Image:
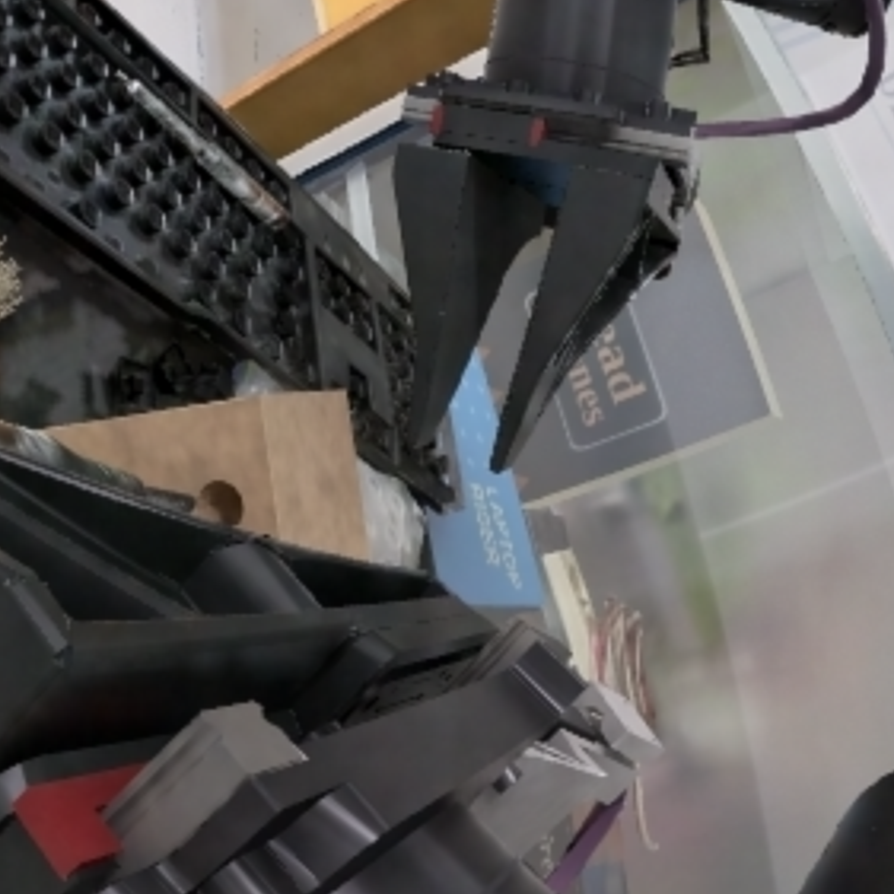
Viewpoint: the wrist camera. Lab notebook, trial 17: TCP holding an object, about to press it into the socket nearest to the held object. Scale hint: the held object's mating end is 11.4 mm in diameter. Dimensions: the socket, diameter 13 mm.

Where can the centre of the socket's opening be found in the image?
(220, 507)
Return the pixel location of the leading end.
(188, 503)
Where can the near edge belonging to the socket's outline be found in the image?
(243, 502)
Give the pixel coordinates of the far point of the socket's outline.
(197, 511)
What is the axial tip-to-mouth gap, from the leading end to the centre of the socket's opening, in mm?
12.0
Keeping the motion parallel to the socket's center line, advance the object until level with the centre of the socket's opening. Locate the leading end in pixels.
(216, 497)
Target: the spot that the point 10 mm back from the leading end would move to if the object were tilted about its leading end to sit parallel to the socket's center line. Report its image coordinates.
(162, 508)
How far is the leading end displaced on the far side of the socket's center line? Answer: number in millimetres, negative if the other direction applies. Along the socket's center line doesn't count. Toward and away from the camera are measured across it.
+0.3
